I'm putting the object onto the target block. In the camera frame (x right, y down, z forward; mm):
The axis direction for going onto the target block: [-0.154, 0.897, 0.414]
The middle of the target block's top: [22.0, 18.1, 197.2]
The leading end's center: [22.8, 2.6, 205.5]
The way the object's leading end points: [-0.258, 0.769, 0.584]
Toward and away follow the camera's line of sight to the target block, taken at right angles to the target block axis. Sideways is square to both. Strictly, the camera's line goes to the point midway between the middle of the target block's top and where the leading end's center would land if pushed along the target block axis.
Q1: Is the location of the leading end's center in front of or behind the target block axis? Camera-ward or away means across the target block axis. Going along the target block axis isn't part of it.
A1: behind
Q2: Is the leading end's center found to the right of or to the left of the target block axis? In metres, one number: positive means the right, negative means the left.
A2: -0.0037
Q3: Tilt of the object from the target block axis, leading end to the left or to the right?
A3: left
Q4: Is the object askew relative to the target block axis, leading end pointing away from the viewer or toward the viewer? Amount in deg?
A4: away, 11 deg
